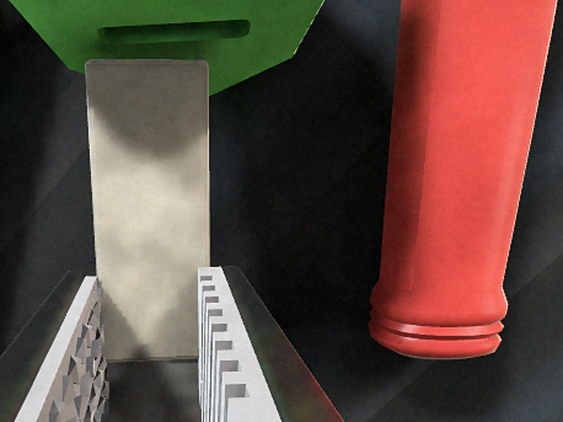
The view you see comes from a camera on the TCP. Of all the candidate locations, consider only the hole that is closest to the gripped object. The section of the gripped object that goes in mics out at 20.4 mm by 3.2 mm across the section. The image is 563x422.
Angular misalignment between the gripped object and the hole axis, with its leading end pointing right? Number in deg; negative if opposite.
1

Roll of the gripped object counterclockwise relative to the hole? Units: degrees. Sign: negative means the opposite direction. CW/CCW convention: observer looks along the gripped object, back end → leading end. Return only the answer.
-8

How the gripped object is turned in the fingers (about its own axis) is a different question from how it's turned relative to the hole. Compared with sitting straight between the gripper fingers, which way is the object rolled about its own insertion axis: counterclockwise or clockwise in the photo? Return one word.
clockwise

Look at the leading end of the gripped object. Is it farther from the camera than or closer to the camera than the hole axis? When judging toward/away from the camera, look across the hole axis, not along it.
farther

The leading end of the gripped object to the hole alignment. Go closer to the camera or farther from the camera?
closer

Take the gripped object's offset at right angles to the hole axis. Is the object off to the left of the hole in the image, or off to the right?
It's off to the left.

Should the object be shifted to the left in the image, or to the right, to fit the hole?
It should be shifted to the right.

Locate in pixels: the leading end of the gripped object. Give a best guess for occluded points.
[149, 52]

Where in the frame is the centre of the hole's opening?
[173, 32]

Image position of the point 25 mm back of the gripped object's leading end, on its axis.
[150, 212]

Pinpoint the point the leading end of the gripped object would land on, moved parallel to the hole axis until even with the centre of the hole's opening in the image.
[148, 41]

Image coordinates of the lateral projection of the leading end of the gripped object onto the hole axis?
[173, 44]
